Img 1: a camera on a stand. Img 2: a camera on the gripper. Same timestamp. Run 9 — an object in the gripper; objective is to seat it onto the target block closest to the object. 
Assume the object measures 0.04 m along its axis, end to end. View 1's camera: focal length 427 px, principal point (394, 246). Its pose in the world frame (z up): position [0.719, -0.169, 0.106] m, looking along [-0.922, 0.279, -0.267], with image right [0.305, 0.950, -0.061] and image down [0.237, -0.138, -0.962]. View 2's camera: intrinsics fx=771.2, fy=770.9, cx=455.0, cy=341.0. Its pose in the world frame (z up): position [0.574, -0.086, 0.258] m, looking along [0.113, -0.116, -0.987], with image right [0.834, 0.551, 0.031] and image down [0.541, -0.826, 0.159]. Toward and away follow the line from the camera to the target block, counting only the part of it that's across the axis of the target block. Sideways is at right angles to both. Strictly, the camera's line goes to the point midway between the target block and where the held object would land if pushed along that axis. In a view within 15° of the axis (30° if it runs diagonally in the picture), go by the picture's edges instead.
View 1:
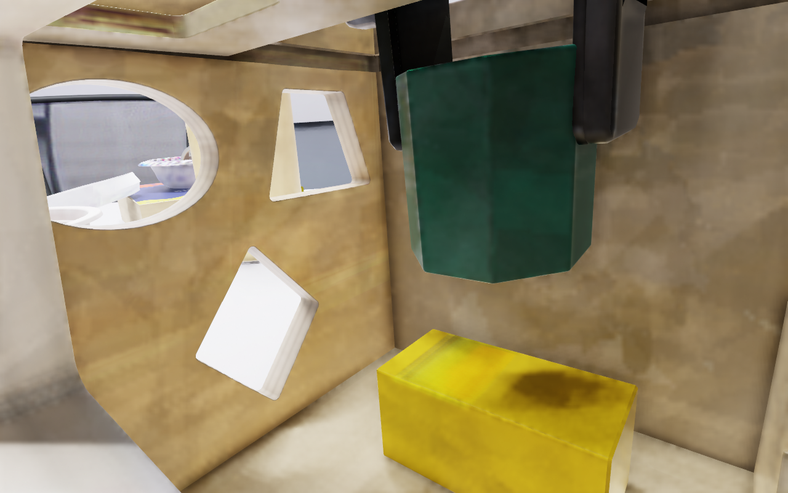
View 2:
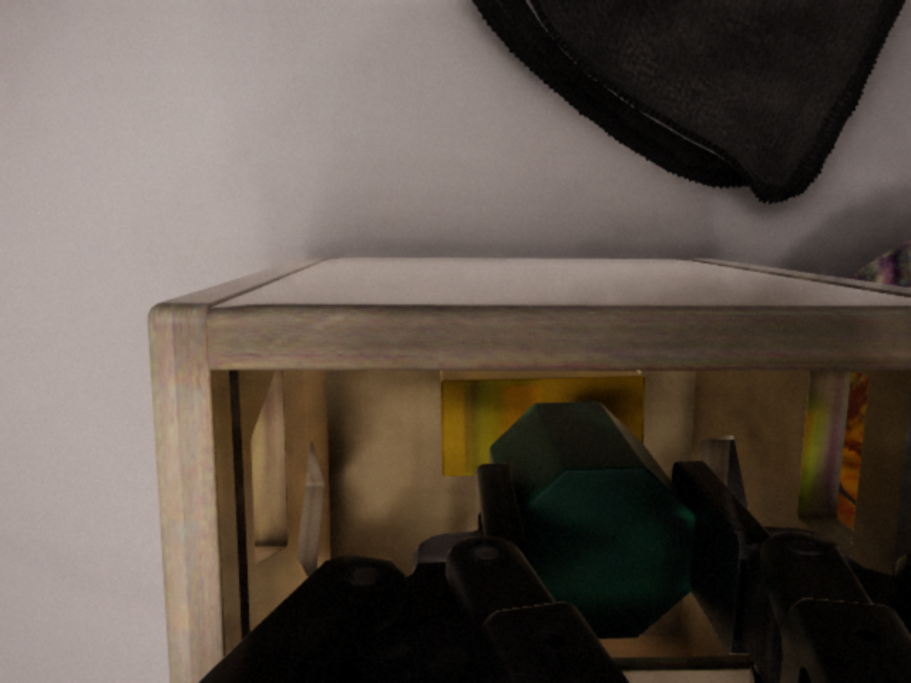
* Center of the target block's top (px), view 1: (498, 376)
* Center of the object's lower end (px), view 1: (496, 248)
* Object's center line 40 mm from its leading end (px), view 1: (488, 60)
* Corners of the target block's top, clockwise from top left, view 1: (374, 368), (432, 327), (639, 384), (611, 460)
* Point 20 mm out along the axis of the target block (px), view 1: (498, 303)
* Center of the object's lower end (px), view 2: (564, 473)
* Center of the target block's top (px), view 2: (543, 427)
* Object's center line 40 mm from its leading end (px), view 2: (598, 556)
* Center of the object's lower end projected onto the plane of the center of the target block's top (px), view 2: (544, 433)
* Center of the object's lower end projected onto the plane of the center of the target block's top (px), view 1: (495, 380)

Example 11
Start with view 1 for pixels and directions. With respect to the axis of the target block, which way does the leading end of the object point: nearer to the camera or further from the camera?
Further

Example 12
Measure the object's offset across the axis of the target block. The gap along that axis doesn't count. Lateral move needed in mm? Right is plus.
0.6 mm

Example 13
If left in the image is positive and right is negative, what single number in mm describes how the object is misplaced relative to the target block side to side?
+0.6 mm

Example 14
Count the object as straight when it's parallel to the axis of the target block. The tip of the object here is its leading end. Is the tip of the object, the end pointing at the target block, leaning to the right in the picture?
Yes

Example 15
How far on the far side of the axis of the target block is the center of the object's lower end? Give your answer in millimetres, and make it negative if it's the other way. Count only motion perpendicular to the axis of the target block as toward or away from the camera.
-2.0

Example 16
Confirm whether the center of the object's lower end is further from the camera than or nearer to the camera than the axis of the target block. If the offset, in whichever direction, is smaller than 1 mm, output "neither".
Nearer

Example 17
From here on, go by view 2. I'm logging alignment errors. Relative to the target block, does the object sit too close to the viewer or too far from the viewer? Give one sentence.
It sits too far from the viewer.

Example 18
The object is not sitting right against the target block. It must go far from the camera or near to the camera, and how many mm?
Near to the camera, by 2.0 mm.
